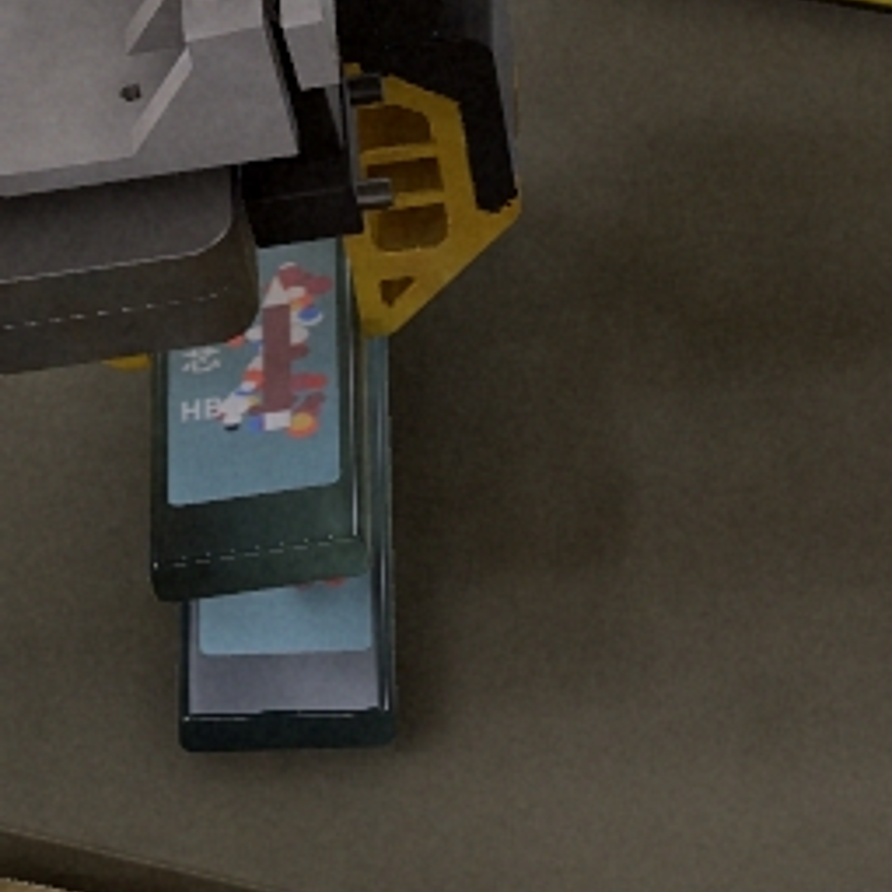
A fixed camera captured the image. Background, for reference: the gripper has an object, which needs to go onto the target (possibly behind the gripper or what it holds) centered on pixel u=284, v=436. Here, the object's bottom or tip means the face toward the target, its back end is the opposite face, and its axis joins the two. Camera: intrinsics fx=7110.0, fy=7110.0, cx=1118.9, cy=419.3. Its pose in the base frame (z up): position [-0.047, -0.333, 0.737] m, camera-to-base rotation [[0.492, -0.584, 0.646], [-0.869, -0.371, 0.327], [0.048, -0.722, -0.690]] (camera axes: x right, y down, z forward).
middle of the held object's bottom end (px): (263, 341)
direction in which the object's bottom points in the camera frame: [0.10, 0.76, 0.64]
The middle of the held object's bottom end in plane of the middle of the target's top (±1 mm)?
no
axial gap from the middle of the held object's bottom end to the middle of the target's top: 16 mm
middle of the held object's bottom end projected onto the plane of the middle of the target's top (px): (267, 422)
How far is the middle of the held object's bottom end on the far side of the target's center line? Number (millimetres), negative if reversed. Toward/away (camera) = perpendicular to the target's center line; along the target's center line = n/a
3
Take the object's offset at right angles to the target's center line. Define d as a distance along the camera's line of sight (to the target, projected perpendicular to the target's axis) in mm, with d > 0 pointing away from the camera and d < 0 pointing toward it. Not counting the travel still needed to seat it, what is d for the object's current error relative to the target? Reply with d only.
3
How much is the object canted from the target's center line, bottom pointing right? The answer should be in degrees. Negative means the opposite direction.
8
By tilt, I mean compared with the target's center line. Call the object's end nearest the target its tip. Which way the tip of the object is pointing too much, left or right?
It points too much to the right.
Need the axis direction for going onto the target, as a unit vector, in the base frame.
[0.00, 0.00, -1.00]
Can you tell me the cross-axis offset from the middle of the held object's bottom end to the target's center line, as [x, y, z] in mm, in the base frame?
[-1.1, -3.8, 0.0]
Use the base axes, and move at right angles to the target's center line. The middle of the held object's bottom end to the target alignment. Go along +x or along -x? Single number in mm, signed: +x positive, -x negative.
-1
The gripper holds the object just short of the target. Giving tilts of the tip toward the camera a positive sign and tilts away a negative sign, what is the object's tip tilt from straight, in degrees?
+5°
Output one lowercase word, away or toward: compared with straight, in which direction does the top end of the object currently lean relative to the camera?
away
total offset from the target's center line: 4 mm
